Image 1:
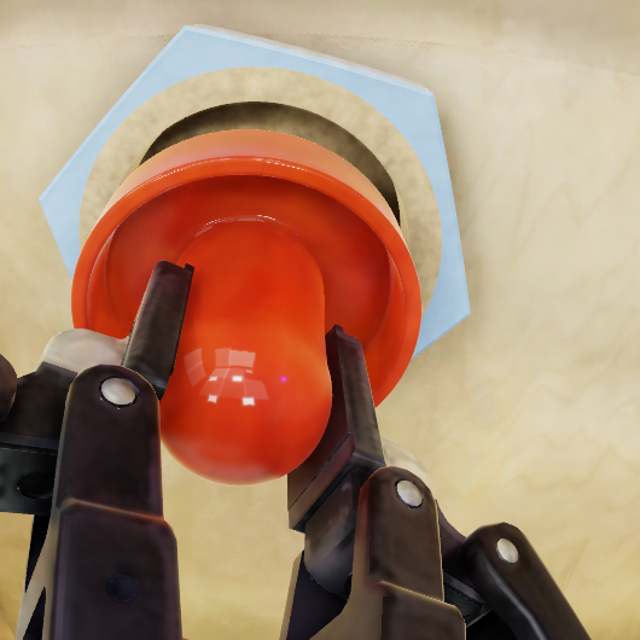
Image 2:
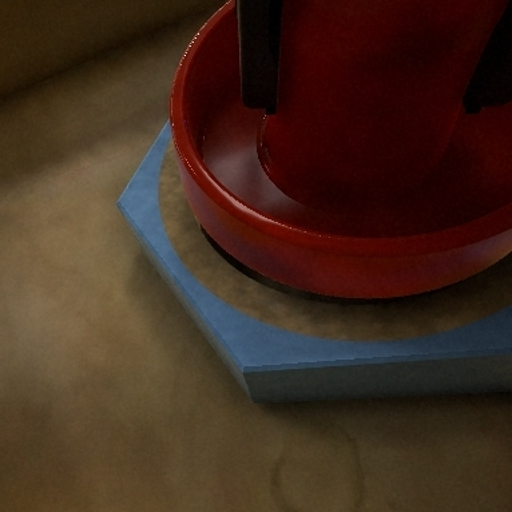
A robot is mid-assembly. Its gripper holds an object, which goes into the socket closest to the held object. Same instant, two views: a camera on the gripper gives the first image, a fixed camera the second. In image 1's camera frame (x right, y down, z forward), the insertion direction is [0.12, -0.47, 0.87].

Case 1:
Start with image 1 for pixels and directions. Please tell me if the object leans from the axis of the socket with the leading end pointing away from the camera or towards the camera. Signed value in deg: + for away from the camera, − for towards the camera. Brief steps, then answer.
If it were straight, the object would be seen about 25° from end-on
It's seen about 30° from end-on
Its back end leans 30 - 25 = 5° away from the camera, so its leading end points towards the camera
Answer: -5
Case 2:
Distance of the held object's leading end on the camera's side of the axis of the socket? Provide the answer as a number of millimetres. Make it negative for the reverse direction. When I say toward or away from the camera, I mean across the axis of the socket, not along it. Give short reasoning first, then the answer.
Image 1: leading end at (247, 282), socket at (256, 254)
Image 2: leading end at (349, 144), socket at (347, 160)
Let g be the gap along the axis, d the offset away from image 1's camera, and s the offset to the right in image 1
s ≈ -0.5 mm
In image 1 it looks 6.7 mm out along the axis: 0.39 g + 0.92 d = 6.7
In image 2 it looks 3.4 mm out along the axis: 0.62 g - 0.76 d + 0.2 s = 3.4
Solving: g = 9.6 mm, d = 3.2 mm
Answer: -3.2
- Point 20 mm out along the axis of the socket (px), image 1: (248, 289)
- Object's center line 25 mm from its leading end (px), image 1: (243, 344)
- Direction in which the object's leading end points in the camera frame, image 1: [0.06, -0.55, 0.83]
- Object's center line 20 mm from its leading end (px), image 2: (365, 78)
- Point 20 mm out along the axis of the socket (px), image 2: (351, 99)
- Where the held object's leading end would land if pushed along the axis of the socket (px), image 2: (347, 171)
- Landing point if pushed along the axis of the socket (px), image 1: (251, 266)
